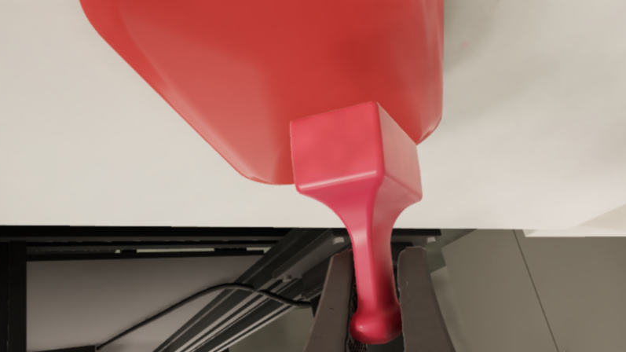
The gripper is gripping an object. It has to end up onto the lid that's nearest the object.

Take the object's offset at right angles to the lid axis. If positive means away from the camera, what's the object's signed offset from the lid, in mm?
-12 mm

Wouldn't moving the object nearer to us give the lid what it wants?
No

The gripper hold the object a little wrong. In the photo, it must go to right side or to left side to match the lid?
Left side

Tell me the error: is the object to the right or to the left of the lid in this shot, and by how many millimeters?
To the right, 9 millimeters

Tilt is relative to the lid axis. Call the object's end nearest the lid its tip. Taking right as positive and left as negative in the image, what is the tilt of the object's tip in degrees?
8°

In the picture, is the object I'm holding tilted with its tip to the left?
No

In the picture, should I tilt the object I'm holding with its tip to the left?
Yes

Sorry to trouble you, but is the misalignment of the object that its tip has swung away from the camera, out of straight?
No

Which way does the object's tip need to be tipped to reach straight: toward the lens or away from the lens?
Away from the lens, by 12°.
